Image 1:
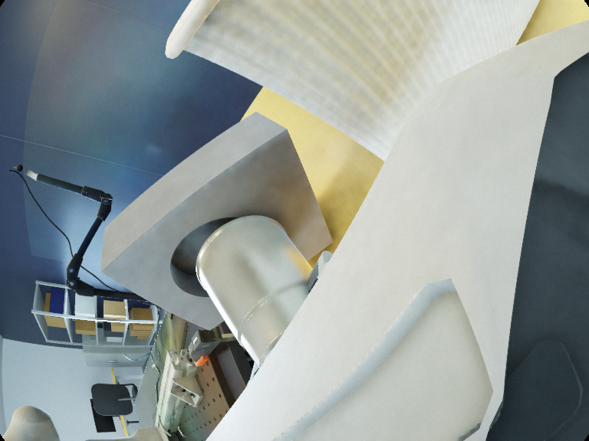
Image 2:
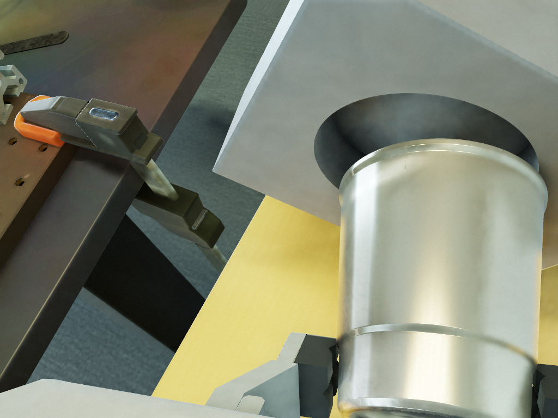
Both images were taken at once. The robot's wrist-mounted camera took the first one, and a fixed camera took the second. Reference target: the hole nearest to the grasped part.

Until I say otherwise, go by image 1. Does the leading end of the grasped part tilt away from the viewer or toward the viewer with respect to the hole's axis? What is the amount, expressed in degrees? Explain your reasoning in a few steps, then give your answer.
Leading end at (244, 259)
50 mm back along its center line: (283, 316)
If it were straight, that would be at (281, 322)
The difference has a component of 3.7 px toward the viewer
At about 0.8 px/mm, that's 3.7 / 0.8 = 4.6 mm
Its back end leans asin(4.6 / 50) = 5° that way, so its leading end points away from the viewer
Answer: Away, 5°

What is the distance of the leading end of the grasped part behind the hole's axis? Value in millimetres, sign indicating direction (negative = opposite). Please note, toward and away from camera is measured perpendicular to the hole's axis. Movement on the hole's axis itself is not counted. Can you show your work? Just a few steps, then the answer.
Image 1: leading end at (244, 259), hole at (223, 262)
Image 2: leading end at (437, 200), hole at (418, 167)
Let g be the gap along the axis, d the offset away from image 1's camera, and s the offset to the right in image 1
s ≈ 13.0 mm
In image 1 it looks 4.5 mm out along the axis: 0.74 g + 0.67 d - 0.04 s = 4.5
In image 2 it looks 7.8 mm across the axis (right is positive): -0.66 d + 0.75 s = 7.8
Solving: g = 4.1 mm, d = 3.0 mm
Answer: 3.0

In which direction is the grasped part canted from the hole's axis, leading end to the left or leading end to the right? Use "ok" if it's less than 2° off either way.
Left

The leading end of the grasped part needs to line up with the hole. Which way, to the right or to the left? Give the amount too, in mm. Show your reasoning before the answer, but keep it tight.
Leading end at (244, 259), hole at (223, 262)
Gap along the axis ≈ 3.9 mm
Pushed straight in, it lands at (242, 255)
Its miss has a component of 20.1 px to the right
Scale that way ≈ 1.54 px/mm
Offset = 20.1 / 1.54 = 13.1 mm
Answer: Left, 13.1 mm
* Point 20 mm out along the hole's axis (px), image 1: (233, 284)
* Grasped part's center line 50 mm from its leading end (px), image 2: (431, 349)
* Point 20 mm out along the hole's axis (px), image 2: (408, 222)
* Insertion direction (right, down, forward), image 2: [0.27, -0.85, 0.45]
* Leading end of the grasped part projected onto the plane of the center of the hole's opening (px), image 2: (439, 189)

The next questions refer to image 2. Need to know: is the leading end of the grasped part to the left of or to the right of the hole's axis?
Right

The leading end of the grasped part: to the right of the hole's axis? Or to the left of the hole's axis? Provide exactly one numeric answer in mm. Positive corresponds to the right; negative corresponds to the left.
7.5

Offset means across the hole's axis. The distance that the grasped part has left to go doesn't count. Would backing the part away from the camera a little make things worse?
Yes
